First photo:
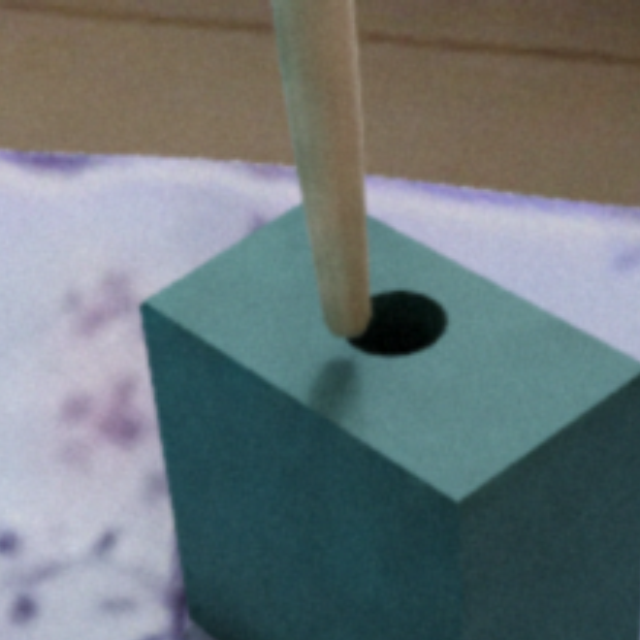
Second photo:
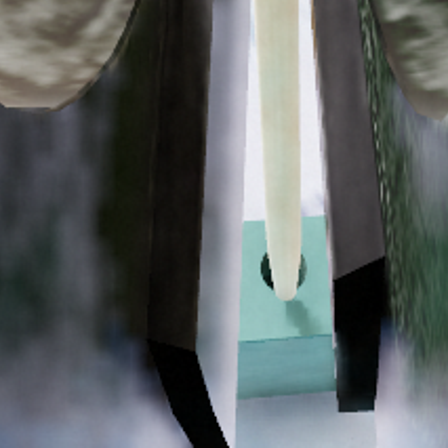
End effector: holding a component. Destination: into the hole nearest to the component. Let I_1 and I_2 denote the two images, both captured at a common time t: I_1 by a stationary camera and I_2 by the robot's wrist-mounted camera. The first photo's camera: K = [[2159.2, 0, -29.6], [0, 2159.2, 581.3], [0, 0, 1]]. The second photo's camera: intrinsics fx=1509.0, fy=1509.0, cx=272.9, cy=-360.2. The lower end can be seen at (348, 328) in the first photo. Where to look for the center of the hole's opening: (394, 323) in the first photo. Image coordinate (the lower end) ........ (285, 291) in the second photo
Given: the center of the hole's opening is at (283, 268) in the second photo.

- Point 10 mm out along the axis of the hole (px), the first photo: (388, 221)
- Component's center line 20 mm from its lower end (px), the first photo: (322, 97)
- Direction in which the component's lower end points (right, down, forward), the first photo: [0.20, 0.77, 0.60]
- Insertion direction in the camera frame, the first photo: [0.18, 0.70, 0.69]
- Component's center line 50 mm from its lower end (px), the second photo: (282, 173)
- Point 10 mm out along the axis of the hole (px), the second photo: (289, 249)
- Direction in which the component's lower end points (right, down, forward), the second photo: [0.02, 0.67, 0.74]
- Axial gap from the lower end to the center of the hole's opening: 2 mm
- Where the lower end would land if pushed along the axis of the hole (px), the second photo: (284, 295)
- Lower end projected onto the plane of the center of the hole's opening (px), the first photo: (349, 349)
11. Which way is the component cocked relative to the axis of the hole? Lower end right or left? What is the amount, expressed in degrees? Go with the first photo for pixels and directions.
Right, 2 degrees
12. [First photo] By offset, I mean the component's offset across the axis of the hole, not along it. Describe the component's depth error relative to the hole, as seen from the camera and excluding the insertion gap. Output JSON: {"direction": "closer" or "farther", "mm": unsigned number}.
{"direction": "closer", "mm": 3}
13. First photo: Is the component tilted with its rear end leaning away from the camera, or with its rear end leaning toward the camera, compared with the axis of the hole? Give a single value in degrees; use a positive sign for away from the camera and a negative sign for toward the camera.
6
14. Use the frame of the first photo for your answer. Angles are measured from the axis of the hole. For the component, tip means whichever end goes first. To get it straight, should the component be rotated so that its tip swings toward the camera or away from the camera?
Away from the camera
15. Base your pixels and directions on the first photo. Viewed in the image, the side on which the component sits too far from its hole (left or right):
Left
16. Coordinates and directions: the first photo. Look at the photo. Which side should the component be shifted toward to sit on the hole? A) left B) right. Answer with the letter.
B
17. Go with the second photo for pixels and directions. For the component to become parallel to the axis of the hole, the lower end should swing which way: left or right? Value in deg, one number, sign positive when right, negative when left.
-7
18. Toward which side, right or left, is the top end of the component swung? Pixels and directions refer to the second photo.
left
